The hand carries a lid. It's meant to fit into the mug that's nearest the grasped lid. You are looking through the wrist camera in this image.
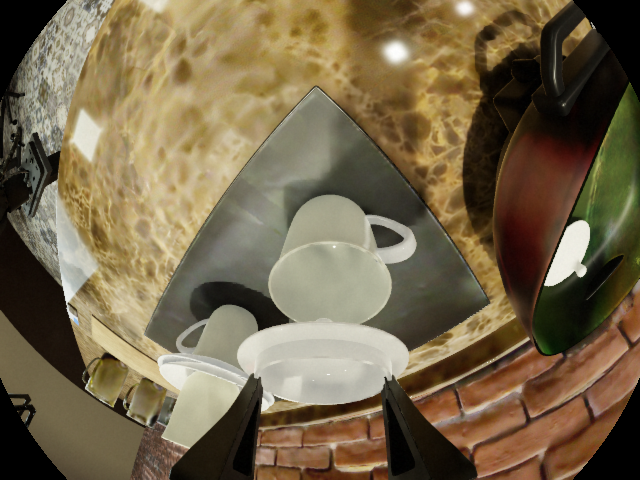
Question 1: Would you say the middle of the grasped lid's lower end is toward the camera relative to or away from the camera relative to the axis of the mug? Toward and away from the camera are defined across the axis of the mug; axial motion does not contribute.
Away
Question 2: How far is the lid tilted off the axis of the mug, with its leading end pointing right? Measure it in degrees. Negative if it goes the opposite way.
-1
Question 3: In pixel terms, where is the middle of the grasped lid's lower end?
(323, 321)
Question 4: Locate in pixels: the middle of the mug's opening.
(329, 293)
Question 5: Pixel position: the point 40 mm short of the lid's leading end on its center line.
(323, 376)
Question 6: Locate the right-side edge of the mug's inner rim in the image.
(388, 293)
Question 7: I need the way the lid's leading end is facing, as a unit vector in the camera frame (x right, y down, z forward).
[0.02, -0.56, 0.83]
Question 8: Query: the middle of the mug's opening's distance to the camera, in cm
17.0 cm
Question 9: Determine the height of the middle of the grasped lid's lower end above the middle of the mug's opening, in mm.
20 mm
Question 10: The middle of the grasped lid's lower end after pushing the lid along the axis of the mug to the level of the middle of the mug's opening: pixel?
(324, 299)
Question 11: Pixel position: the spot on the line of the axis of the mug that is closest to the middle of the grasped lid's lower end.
(329, 315)
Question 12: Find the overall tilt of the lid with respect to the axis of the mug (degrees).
1°
